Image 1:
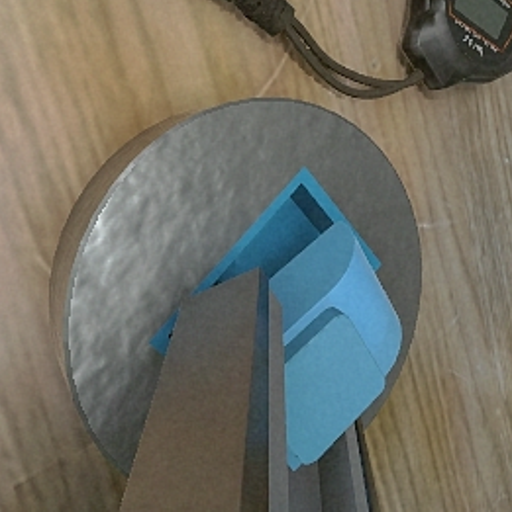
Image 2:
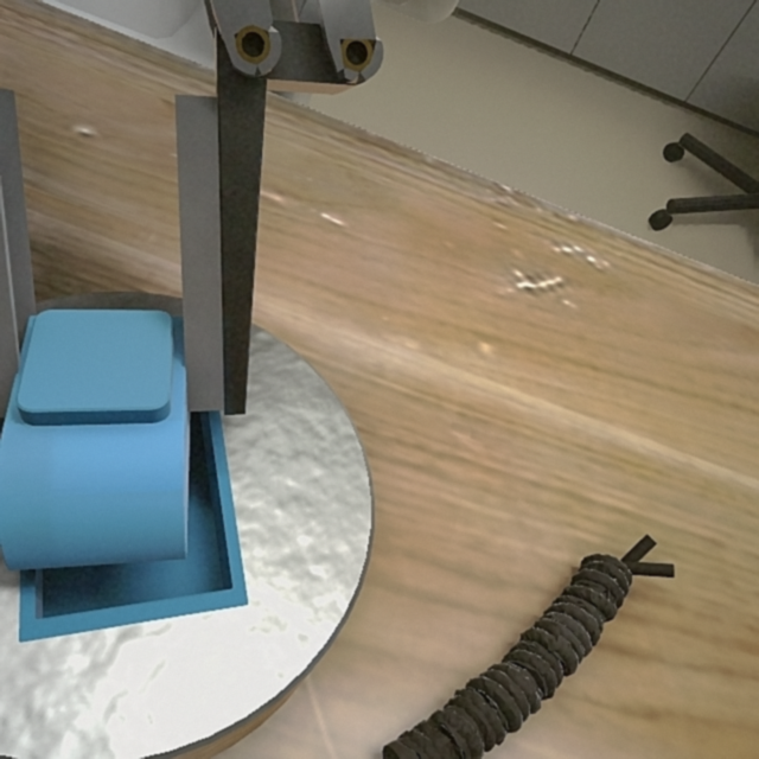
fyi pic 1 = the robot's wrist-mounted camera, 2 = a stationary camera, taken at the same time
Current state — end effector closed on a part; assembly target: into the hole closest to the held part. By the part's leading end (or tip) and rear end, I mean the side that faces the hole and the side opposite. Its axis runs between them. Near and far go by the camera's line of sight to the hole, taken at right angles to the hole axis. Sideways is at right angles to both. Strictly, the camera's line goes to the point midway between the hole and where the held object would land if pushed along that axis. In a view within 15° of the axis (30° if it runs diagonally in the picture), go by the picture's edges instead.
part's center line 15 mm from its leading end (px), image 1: (330, 346)
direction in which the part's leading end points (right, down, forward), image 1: [-0.48, -0.16, 0.86]
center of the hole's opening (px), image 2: (130, 482)
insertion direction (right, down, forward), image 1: [-0.52, -0.01, 0.86]

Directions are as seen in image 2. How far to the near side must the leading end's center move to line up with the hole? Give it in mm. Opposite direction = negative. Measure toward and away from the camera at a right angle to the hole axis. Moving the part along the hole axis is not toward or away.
1.9

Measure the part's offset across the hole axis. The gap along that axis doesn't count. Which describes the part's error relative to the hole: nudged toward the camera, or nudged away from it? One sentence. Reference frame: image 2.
It's nudged away from the camera.
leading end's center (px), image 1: (298, 319)

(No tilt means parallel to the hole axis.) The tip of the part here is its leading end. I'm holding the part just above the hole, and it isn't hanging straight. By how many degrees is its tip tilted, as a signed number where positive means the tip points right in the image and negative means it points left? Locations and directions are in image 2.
5°

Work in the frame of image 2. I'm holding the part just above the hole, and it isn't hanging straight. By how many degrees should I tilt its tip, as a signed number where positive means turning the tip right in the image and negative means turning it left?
-5°
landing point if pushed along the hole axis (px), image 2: (111, 476)
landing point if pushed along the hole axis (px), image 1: (284, 311)
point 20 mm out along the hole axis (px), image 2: (130, 436)
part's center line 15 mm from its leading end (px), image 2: (101, 416)
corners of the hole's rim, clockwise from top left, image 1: (301, 182), (370, 267), (259, 418), (167, 336)
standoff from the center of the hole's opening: 7.1 mm
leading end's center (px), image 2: (111, 461)

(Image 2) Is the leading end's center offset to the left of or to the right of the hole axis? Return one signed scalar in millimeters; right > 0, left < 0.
-3.8

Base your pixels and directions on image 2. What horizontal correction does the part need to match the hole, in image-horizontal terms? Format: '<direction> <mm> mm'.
right 3.8 mm
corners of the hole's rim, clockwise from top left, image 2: (36, 386), (203, 378), (233, 588), (35, 619)

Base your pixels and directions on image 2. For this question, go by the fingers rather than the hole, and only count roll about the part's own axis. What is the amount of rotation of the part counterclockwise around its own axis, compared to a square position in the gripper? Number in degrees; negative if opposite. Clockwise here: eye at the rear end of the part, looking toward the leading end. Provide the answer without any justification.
-1

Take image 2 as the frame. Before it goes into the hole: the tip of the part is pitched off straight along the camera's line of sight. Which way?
Toward the lens

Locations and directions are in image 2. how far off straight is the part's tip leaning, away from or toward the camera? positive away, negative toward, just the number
-8°
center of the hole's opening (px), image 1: (281, 297)

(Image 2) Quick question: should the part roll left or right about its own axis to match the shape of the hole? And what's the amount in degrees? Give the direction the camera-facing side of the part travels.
right, 7°

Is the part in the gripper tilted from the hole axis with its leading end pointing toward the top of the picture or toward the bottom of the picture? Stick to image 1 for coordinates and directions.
up
